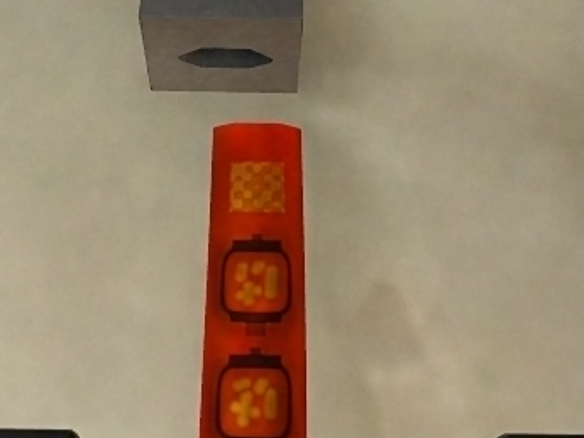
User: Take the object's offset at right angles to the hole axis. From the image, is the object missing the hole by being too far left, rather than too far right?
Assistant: No
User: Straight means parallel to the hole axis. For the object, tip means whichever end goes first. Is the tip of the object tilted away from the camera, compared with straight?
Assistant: No
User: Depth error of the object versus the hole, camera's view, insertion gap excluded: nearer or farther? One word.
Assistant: farther
